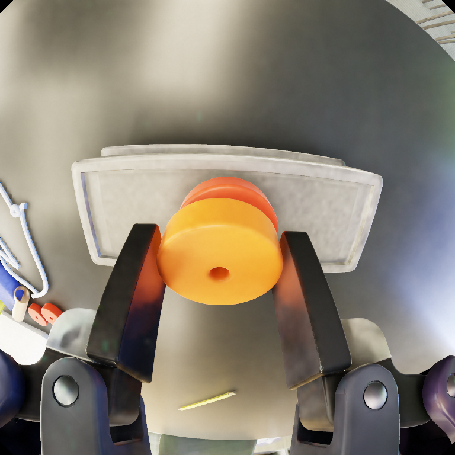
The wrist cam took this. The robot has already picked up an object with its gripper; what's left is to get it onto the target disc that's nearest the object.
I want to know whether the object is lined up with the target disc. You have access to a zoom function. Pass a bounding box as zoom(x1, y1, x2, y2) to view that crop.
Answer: zoom(110, 140, 320, 350)
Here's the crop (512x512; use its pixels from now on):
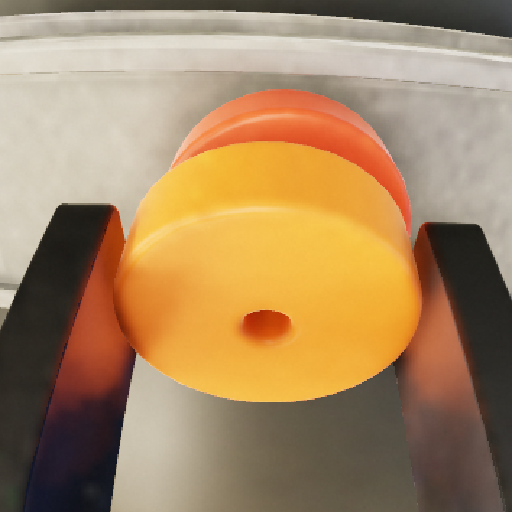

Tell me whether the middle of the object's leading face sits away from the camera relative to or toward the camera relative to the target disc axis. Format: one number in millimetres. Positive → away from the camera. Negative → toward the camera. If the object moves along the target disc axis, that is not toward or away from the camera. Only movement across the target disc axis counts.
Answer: 0.3

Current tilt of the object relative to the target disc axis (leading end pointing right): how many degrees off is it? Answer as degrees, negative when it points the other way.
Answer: 0.2

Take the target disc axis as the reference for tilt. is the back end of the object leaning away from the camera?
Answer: yes

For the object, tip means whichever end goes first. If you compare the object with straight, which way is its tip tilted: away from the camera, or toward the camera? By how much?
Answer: Toward the camera, 13.0 degrees

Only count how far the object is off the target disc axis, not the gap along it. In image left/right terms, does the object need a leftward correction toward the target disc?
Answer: No

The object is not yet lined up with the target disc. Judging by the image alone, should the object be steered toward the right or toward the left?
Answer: Toward the right

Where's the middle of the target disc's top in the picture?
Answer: (283, 237)

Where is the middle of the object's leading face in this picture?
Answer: (268, 255)

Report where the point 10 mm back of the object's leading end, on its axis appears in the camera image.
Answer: (267, 318)

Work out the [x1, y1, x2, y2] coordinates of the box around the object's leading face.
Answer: [132, 136, 405, 337]

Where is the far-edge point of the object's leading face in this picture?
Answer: (269, 337)

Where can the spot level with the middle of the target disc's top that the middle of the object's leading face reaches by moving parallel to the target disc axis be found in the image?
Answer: (269, 239)
